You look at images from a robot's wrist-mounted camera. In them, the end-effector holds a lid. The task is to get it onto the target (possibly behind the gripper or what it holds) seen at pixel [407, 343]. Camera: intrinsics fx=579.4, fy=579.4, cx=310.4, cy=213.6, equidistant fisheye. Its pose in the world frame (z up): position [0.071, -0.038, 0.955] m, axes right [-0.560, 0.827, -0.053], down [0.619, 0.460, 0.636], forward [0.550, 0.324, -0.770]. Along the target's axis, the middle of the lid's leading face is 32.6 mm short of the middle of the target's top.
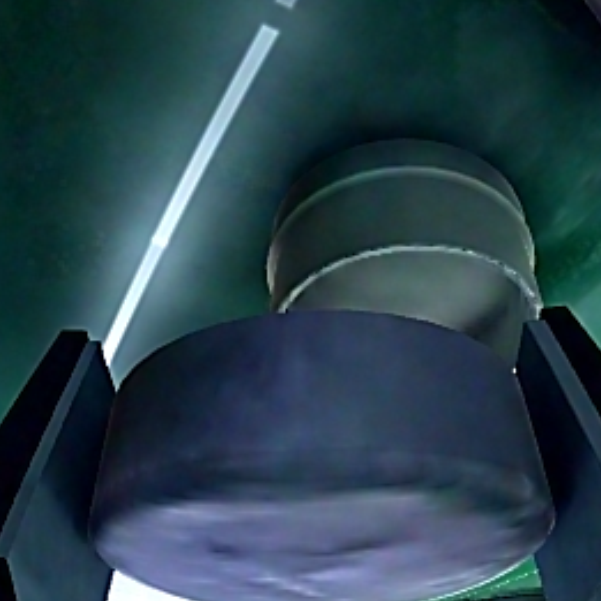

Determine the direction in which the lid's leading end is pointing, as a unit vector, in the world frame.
[0.06, -0.05, -1.00]
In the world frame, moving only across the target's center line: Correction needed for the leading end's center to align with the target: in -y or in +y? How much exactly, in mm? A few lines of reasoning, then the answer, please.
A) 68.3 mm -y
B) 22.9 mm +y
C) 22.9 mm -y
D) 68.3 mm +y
Move right ≈ 15.6 mm, along [-0.63, 0.78, 0.00]
Move away from the camera ≈ 17.1 mm, along [0.78, 0.63, 0.00]
y: 15.6 × 0.78 + 17.1 × 0.63 = 22.9 mm
Answer: B
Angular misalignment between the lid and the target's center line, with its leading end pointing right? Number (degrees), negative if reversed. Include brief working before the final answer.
Leading end at (318, 445)
20 mm back along its center line: (323, 570)
If it were straight, that would be at (312, 571)
The difference has a component of 11.2 px right
At about 7.5 px/mm, that's 11.2 / 7.5 = 1.5 mm
Its back end leans asin(1.5 / 20) = 4° that way, so its leading end points left
Answer: -4
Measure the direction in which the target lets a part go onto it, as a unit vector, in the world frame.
[0.00, 0.00, -1.00]
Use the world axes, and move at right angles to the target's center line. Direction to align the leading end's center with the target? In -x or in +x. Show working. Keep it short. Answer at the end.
Move right ≈ 15.6 mm, along [-0.63, 0.78, 0.00]
Move away from the camera ≈ 17.1 mm, along [0.78, 0.63, 0.00]
x: 15.6 × -0.63 + 17.1 × 0.78 = 3.5 mm
Answer: +x
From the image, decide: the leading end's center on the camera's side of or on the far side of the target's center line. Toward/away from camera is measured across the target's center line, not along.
camera's side
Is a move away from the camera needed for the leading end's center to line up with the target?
yes
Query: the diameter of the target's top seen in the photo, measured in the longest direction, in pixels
278 px
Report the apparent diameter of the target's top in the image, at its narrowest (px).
173 px
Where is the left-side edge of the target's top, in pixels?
(267, 346)
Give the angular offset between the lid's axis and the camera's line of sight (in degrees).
61°
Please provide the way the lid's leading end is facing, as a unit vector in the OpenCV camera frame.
[-0.02, -0.62, 0.78]
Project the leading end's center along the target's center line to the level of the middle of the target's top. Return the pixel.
(326, 289)
